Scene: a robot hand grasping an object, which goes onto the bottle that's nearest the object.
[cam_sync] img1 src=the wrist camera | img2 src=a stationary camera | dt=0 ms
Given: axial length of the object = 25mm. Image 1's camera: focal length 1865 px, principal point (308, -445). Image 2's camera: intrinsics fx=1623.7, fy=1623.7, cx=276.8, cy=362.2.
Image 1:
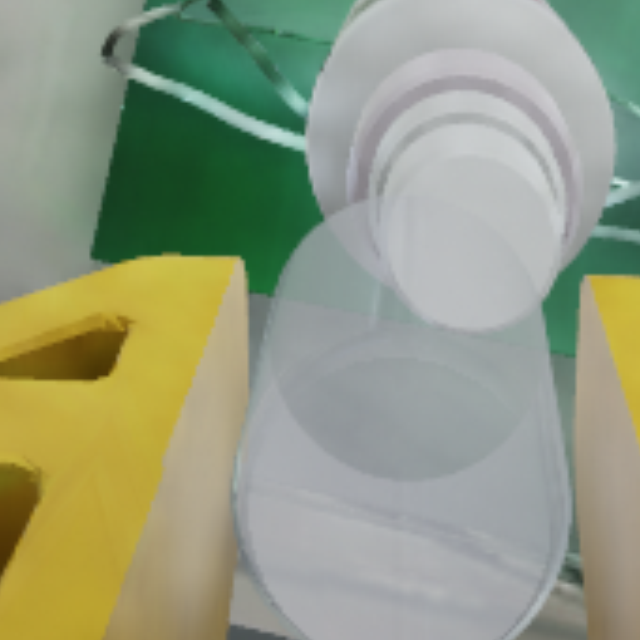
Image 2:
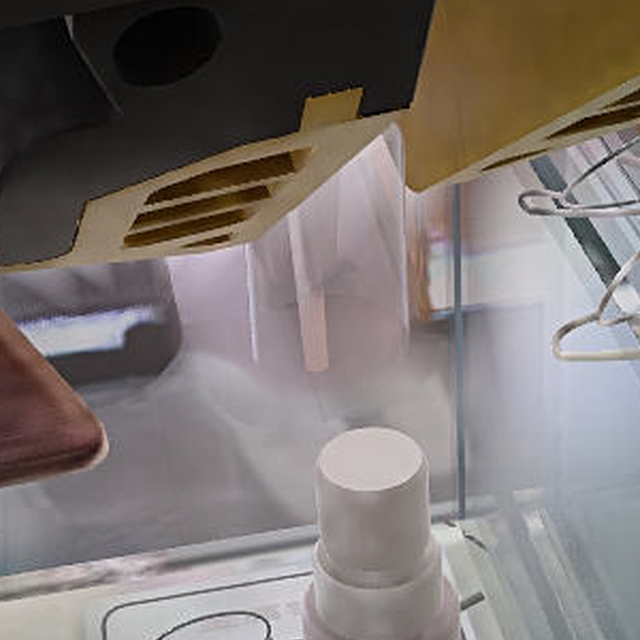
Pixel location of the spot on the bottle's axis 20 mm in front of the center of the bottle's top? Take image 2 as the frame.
(360, 307)
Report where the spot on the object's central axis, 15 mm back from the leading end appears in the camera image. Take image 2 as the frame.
(324, 218)
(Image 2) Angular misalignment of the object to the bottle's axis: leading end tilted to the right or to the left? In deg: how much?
Left, 1.3°
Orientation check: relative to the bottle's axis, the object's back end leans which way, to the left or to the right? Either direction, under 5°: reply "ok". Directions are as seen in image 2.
ok
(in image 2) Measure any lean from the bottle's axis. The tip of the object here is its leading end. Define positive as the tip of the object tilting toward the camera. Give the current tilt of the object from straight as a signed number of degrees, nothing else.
-3.6
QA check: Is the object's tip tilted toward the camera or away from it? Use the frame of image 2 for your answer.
The tip is tilted 3.6° away from the camera.
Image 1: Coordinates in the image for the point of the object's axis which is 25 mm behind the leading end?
(399, 513)
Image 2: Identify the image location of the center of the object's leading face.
(330, 340)
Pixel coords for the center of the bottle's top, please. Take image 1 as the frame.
(470, 241)
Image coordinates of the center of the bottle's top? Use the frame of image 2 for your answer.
(370, 458)
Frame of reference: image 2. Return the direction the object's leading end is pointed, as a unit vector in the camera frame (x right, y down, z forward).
[0.06, 0.79, 0.61]
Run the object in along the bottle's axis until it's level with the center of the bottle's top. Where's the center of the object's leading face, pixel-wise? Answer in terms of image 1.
(409, 269)
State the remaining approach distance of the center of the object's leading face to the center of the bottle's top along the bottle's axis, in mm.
18.2 mm
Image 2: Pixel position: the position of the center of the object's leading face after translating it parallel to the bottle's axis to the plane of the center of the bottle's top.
(341, 478)
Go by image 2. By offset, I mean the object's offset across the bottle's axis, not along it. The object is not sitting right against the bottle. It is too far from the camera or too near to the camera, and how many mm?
Too near to the camera, by 3.2 mm.
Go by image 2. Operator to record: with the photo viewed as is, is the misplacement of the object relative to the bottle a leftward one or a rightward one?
Leftward
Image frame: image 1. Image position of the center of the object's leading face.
(406, 336)
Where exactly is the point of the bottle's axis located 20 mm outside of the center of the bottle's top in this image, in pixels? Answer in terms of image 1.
(478, 311)
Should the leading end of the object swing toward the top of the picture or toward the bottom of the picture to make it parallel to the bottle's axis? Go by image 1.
Down
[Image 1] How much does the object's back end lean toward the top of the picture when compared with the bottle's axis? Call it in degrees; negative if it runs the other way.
-3.8
